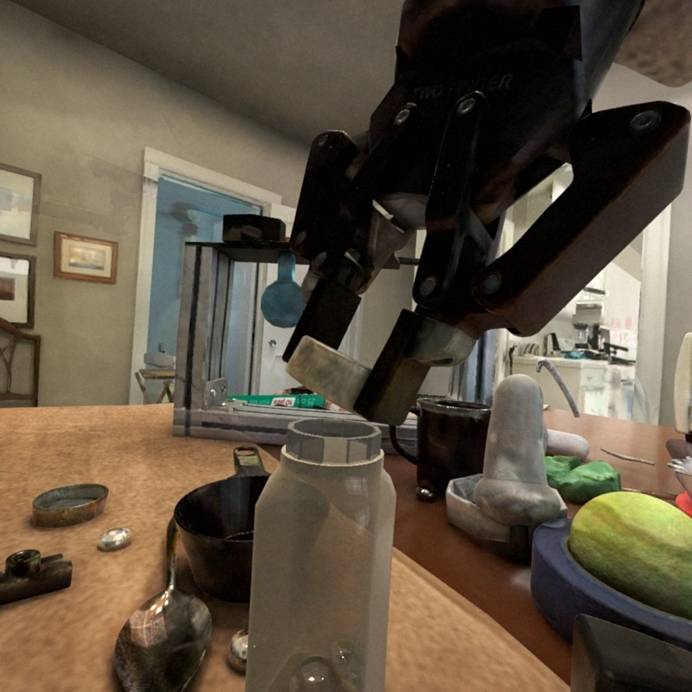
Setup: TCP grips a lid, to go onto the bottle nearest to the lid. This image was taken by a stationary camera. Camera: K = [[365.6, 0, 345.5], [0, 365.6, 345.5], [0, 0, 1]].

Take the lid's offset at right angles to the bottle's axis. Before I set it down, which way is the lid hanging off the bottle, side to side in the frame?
Left
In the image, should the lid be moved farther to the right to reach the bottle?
Yes
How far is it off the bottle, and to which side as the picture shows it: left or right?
2 mm to the left
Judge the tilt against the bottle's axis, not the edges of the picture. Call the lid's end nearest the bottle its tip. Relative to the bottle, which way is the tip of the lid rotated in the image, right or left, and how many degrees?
Left, 26 degrees
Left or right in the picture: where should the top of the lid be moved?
Left
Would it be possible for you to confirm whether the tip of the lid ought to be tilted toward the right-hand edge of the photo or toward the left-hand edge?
It ought to be tilted toward the right-hand edge.
